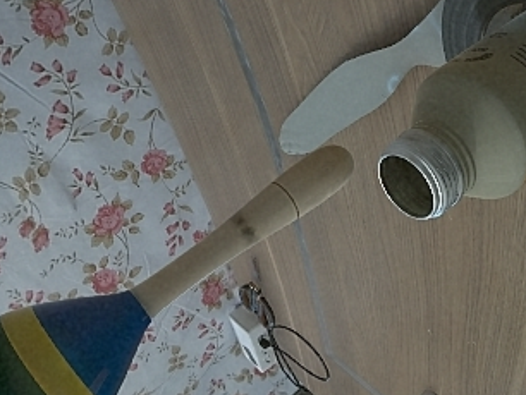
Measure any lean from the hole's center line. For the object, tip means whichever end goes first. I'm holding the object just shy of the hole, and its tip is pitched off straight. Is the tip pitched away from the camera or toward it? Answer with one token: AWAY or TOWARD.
TOWARD
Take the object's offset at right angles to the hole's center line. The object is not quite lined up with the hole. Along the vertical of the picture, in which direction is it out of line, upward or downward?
Upward
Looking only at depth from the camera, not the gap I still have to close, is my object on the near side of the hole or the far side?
It's on the near side.
